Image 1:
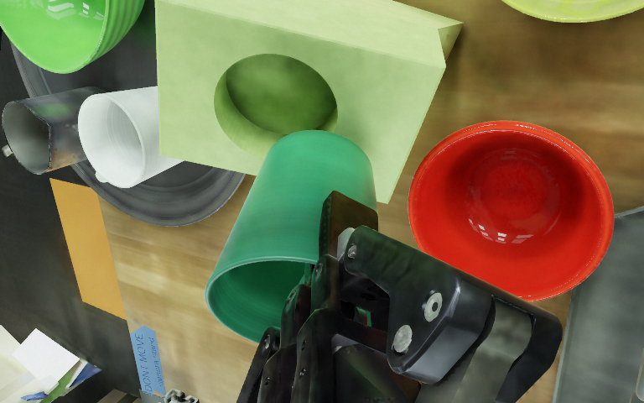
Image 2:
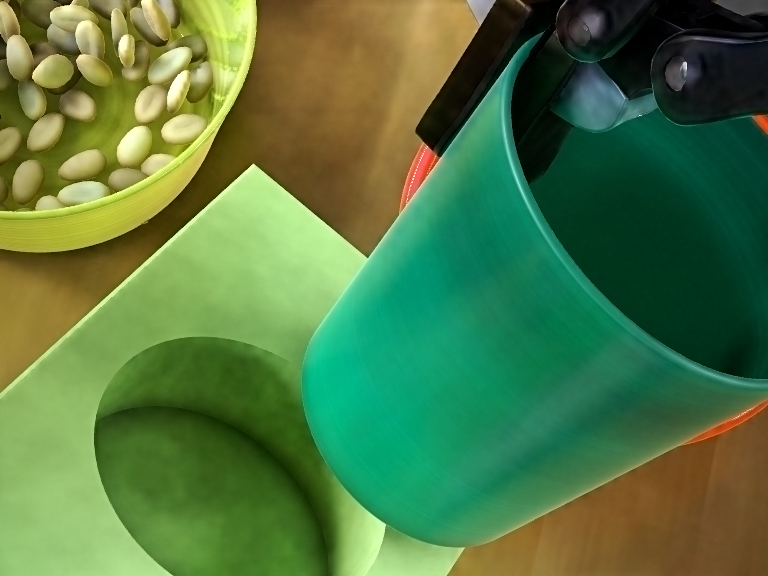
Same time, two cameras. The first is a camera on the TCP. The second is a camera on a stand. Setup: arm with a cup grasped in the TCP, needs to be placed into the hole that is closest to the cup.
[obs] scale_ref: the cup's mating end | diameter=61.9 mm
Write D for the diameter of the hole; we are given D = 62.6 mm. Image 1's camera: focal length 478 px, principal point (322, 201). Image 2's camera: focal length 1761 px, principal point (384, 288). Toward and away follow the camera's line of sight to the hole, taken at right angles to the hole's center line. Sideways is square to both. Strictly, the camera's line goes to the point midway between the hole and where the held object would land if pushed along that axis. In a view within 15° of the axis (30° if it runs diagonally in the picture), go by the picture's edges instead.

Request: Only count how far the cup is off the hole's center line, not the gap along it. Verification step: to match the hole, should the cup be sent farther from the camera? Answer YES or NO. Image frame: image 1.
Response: NO

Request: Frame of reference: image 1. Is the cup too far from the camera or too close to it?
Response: Too far from the camera, by 21 mm.

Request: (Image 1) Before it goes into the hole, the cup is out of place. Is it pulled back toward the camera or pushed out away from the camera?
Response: Pushed out

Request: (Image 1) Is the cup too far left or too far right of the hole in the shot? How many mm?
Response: Right, 27 mm

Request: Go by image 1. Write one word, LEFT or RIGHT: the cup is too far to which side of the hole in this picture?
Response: RIGHT

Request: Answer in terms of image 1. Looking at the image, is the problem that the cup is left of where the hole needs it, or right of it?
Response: It's right of it.

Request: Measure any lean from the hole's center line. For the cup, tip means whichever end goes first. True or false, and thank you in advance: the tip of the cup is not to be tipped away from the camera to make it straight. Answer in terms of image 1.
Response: False

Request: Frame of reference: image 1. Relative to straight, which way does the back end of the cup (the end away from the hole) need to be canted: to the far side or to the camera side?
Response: Camera side
